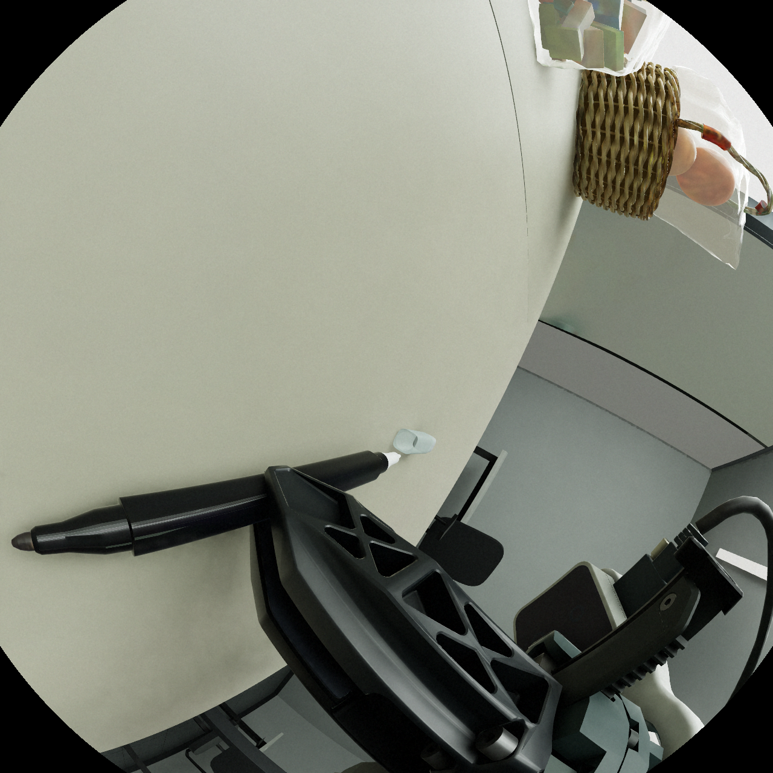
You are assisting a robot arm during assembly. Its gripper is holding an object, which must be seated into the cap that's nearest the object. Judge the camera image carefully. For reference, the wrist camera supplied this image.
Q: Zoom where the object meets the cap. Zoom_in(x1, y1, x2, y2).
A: zoom_in(350, 400, 450, 500)
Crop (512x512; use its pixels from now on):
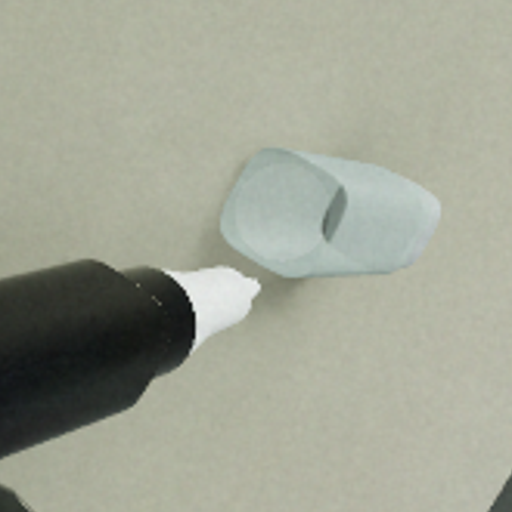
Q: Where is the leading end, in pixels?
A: [255, 285]
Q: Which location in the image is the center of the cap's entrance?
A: [282, 211]
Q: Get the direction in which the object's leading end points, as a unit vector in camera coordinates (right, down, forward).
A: [0.49, 0.04, 0.87]
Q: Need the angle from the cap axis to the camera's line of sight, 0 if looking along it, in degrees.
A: 21°
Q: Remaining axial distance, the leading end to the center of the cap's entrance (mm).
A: 10.2 mm
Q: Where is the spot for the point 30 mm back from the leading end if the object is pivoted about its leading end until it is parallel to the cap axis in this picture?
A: [83, 290]
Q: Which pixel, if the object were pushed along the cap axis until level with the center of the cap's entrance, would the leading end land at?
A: [298, 284]
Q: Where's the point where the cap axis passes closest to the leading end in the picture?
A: [237, 208]
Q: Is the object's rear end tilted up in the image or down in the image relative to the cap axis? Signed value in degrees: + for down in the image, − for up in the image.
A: 8
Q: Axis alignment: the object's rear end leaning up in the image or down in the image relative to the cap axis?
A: down
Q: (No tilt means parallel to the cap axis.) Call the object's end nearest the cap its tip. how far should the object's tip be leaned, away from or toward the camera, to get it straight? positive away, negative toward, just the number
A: +5°
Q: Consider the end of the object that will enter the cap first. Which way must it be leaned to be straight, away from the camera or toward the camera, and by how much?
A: Away from the camera, 5°
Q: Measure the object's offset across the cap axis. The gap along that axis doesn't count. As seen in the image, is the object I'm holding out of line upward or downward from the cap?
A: downward
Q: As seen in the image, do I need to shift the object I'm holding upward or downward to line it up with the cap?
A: upward
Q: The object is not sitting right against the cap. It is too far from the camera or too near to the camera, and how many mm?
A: Too near to the camera, by 1.7 mm.
